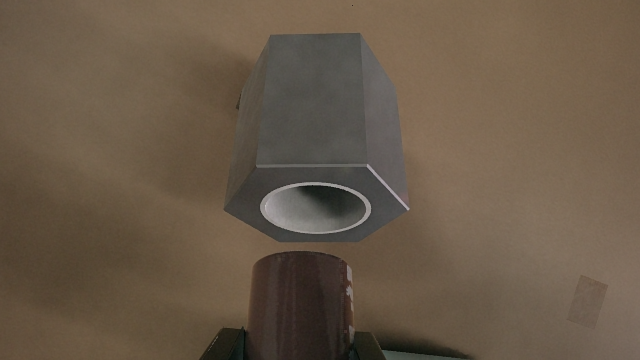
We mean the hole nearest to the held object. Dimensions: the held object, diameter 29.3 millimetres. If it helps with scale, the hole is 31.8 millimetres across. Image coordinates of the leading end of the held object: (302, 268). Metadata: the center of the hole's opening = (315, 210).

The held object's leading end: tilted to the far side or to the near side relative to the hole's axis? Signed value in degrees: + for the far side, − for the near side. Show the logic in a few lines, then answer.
Leading end at (302, 268)
20 mm back along its center line: (300, 339)
If it were straight, that would be at (299, 339)
The difference has a component of 0.2 px to the near side
At about 0.71 px/mm, that's 0.2 / 0.71 = 0.3 mm
Its rear end leans asin(0.3 / 20) = 1° that way, so its leading end points to the far side
So: 1
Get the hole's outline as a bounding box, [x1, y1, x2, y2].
[265, 185, 365, 231]
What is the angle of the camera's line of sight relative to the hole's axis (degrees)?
63
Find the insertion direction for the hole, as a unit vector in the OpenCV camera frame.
[0.01, -0.85, 0.53]
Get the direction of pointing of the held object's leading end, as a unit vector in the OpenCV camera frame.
[0.00, -0.84, 0.54]
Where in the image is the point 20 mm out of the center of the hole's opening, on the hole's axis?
(314, 272)
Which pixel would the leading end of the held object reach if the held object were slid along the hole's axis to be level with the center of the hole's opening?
(304, 212)
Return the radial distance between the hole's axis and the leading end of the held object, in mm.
4.0
